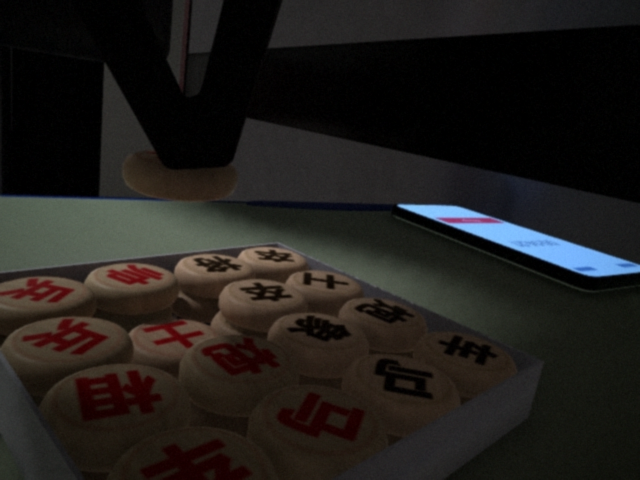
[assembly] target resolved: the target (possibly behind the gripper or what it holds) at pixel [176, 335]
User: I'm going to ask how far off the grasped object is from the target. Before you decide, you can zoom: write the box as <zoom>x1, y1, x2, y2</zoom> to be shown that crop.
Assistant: <zoom>0, 70, 320, 390</zoom>
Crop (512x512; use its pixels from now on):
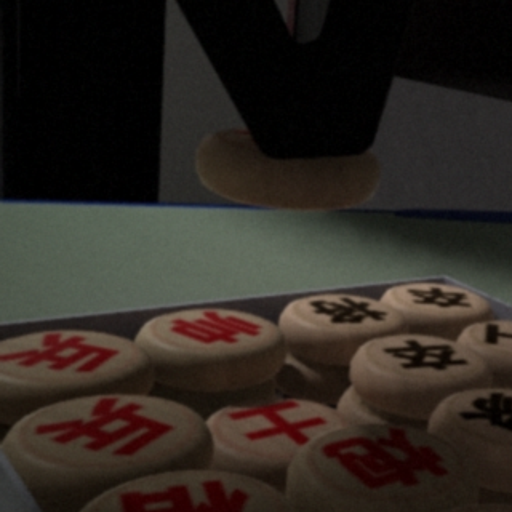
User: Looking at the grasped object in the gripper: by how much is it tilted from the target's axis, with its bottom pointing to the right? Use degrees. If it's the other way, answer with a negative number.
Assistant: 0.6
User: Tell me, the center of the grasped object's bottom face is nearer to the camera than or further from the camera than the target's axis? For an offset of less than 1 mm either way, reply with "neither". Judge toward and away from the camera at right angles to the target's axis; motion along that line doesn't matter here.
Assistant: Nearer
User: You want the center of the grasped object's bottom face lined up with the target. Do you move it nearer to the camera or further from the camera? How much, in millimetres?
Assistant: Further, 2.3 mm
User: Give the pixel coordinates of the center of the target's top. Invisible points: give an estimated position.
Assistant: [281, 424]
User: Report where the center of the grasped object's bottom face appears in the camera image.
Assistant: [288, 193]
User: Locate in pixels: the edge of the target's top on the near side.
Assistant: [279, 461]
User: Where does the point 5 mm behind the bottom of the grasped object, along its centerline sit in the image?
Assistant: [291, 161]
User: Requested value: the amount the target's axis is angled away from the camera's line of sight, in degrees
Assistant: 63.6°
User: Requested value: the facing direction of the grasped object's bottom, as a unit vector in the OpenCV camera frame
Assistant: [-0.14, 0.95, 0.27]
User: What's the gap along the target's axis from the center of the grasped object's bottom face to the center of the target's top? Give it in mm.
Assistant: 39.6 mm
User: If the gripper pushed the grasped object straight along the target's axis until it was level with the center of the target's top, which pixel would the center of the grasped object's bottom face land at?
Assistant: [270, 430]
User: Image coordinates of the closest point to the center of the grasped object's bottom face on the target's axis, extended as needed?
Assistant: [300, 192]
